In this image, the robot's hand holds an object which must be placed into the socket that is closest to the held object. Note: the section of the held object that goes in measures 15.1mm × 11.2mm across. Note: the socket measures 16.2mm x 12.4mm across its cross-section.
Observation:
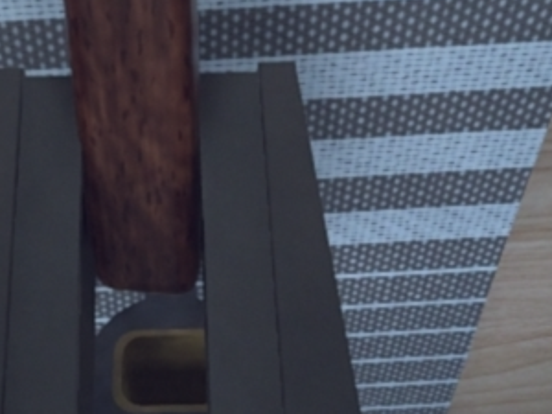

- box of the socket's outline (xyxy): [120, 334, 223, 406]
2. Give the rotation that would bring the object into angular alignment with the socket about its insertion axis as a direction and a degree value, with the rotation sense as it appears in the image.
anticlockwise 8 deg
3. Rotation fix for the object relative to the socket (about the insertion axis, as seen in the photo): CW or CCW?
CCW
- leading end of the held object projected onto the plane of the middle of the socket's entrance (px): [158, 368]
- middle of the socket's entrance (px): [171, 369]
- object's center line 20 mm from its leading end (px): [143, 172]
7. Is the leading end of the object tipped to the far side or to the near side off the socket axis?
near side
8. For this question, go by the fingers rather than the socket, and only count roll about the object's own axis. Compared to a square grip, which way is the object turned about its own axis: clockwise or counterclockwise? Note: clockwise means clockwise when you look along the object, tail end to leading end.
clockwise
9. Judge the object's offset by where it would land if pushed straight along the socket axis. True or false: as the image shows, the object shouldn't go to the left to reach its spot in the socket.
True
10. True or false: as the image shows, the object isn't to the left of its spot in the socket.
False
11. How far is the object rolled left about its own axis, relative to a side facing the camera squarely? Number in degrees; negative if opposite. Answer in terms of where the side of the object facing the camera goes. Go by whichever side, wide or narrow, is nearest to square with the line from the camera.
11
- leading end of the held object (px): [150, 274]
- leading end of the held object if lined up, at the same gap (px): [165, 274]
